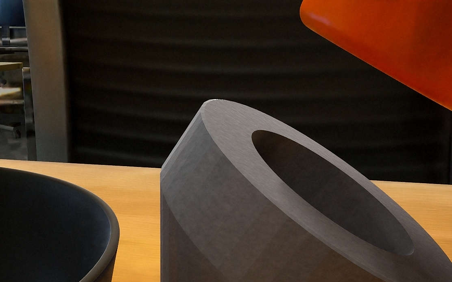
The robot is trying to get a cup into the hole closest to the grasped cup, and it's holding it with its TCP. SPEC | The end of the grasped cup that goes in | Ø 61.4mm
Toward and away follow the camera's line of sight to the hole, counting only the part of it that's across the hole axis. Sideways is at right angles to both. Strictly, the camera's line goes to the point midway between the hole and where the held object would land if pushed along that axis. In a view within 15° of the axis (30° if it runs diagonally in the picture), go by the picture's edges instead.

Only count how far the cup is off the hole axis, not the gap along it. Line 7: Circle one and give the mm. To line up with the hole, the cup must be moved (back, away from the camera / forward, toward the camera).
Back, away from the camera, 23 mm
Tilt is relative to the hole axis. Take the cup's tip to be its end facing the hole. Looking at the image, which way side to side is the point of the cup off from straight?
Right
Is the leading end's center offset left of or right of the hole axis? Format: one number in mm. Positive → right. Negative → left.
-11
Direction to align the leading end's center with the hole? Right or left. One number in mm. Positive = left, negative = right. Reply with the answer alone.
-11
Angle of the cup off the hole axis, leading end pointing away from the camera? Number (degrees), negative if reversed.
-2
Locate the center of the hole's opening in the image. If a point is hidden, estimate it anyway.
(332, 188)
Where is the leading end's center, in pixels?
(379, 68)
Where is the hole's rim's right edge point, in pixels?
(414, 248)
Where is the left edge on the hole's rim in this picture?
(254, 130)
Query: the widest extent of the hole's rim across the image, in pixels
200 px
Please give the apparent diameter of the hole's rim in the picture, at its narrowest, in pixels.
46 px
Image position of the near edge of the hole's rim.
(318, 210)
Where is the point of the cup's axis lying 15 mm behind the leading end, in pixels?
(410, 21)
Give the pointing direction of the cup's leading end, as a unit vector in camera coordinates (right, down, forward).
[-0.48, 0.83, 0.29]
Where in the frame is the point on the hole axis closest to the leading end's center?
(411, 86)
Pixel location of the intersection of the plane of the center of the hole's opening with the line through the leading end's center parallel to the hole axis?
(294, 182)
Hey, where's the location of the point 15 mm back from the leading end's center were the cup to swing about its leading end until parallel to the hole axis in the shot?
(413, 23)
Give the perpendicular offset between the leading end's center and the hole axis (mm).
26 mm
